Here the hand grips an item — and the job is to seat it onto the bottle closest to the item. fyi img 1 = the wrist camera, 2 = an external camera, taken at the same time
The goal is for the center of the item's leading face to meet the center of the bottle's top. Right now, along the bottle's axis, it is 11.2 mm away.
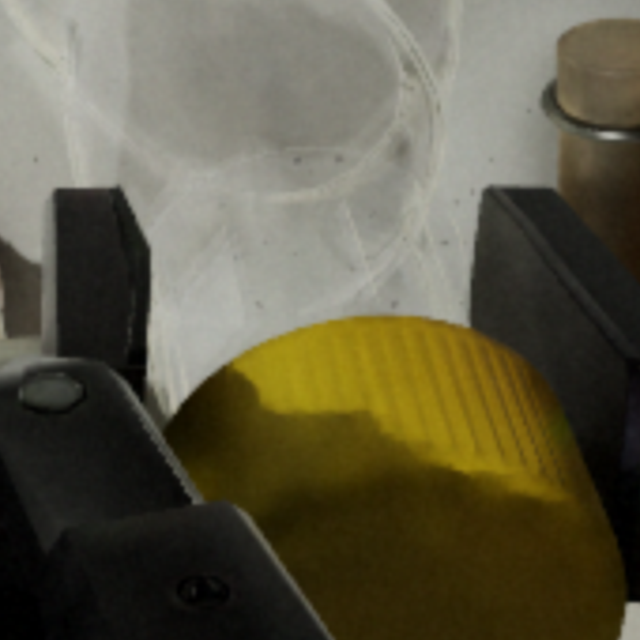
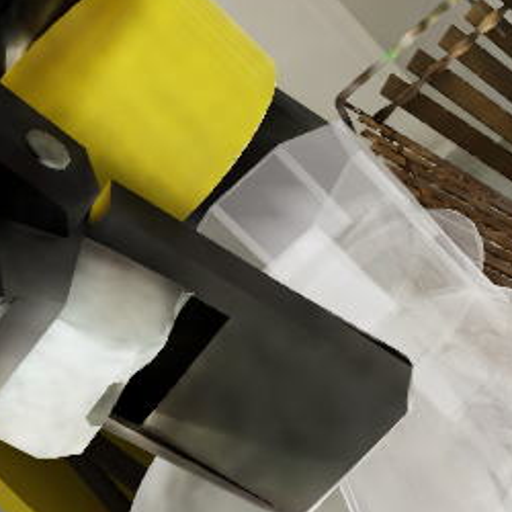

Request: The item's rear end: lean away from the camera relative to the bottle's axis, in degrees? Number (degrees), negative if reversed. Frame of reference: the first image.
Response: -1
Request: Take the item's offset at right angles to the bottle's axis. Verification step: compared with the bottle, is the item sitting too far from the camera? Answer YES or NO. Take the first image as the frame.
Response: NO
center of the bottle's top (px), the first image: (332, 422)
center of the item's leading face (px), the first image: (357, 478)
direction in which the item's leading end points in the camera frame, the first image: [-0.05, -0.49, 0.87]
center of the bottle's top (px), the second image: (258, 216)
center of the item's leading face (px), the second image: (158, 174)
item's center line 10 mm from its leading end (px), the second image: (92, 111)
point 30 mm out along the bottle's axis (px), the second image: (64, 22)
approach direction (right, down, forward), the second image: [0.65, 0.66, 0.37]
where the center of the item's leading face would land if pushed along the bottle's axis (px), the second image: (228, 241)
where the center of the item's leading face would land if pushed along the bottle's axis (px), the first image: (330, 384)
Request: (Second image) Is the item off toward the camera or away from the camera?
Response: away from the camera
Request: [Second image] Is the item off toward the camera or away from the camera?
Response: away from the camera
